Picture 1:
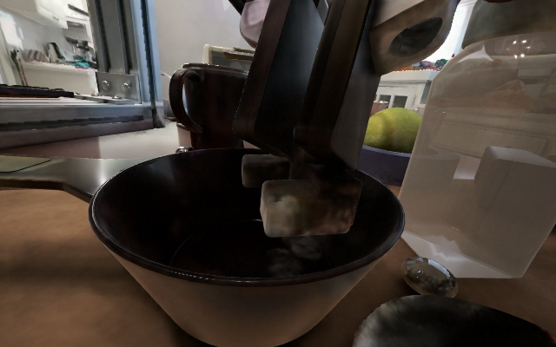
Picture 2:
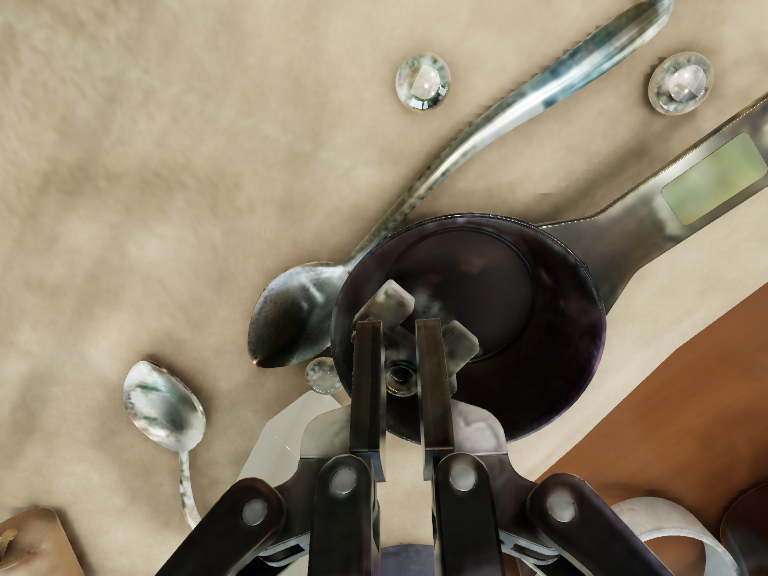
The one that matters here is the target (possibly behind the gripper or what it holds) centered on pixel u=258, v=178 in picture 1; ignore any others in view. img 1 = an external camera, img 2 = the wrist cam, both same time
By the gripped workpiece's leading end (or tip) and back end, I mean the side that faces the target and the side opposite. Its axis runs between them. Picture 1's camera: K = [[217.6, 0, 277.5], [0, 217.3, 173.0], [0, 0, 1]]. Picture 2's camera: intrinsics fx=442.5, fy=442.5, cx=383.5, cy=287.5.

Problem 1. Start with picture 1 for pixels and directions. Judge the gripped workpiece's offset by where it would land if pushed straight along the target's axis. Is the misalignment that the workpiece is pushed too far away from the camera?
No
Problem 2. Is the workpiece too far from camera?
No
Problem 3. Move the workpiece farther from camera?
Yes
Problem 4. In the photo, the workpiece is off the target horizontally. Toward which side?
The right side
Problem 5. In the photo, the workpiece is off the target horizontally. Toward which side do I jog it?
The left side
